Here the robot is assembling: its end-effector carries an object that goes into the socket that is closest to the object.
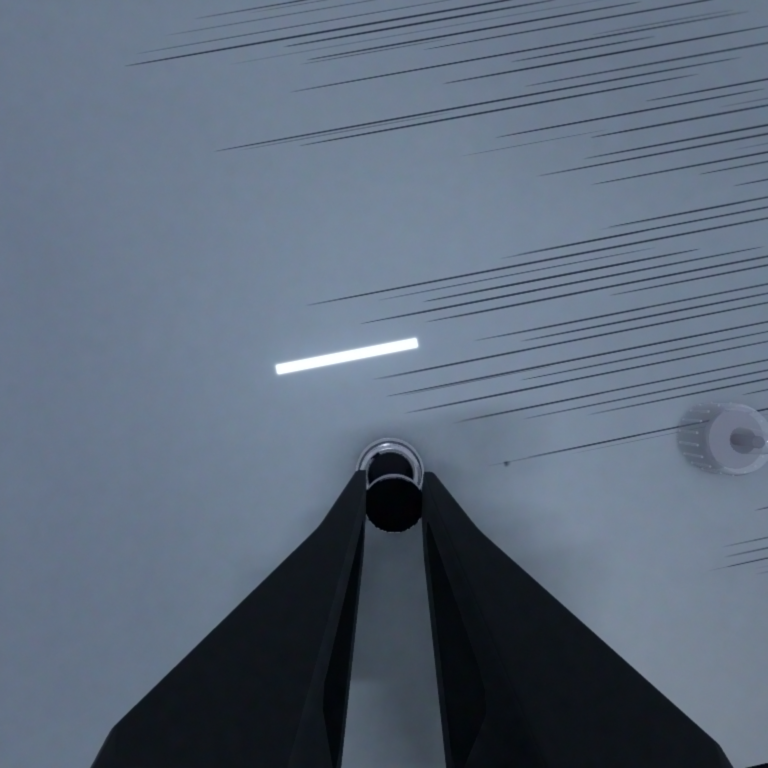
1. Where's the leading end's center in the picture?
x=393, y=500
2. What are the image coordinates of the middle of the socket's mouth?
x=390, y=476
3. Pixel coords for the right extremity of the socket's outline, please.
x=417, y=476
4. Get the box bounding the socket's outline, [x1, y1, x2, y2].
[363, 449, 417, 503]
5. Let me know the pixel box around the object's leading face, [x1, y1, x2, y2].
[364, 472, 423, 527]
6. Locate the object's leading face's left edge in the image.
x=364, y=500
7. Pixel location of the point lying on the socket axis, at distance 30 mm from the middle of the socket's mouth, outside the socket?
x=393, y=499
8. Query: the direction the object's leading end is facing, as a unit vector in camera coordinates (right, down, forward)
[0.01, -0.16, 0.99]
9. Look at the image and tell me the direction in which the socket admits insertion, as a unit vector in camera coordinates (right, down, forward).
[-0.01, 0.03, 1.00]
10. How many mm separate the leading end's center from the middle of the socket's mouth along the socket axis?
Unclear from nearly end-on: roughly 21 to 36 mm. A look from the side would help.
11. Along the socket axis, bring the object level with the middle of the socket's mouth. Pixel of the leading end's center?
x=391, y=480
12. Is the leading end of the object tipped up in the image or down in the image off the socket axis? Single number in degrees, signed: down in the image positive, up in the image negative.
-11
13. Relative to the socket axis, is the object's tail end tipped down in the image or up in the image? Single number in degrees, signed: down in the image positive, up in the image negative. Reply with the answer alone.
+11
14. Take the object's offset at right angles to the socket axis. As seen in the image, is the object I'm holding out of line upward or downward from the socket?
downward
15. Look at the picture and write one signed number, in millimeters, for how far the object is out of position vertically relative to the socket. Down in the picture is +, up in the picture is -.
+1.9 mm
